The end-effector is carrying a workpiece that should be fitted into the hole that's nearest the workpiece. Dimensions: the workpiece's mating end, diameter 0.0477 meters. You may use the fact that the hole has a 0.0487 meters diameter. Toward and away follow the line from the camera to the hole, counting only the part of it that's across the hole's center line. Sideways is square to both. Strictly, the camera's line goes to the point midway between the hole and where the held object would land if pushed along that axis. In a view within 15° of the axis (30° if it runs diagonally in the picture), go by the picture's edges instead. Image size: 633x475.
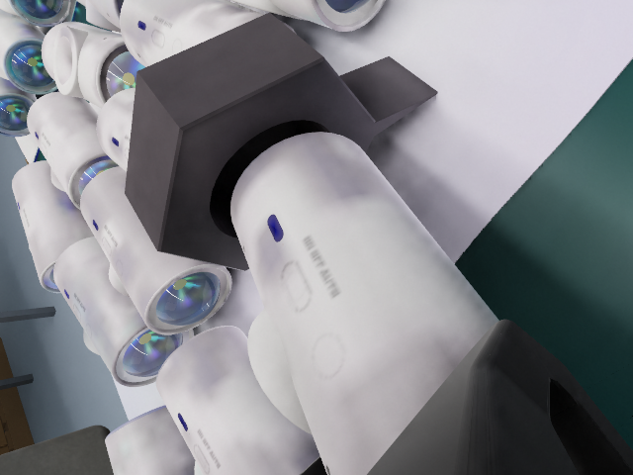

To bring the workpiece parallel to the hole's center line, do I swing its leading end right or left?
left

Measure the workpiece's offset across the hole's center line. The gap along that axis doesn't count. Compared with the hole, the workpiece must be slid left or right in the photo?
Left

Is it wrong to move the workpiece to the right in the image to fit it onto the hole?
Yes

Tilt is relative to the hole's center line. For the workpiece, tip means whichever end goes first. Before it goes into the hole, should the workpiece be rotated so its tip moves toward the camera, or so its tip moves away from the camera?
It should be rotated so its tip moves toward the camera.

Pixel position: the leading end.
(302, 195)

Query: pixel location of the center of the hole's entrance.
(277, 184)

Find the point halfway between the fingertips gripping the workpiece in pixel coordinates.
(430, 411)

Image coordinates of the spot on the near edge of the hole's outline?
(242, 145)

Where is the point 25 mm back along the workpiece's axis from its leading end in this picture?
(332, 249)

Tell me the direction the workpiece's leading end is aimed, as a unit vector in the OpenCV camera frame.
[-0.37, -0.68, 0.64]

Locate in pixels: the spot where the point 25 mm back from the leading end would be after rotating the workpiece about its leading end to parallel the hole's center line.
(348, 248)

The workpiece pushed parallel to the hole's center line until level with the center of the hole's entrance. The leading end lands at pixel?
(286, 177)
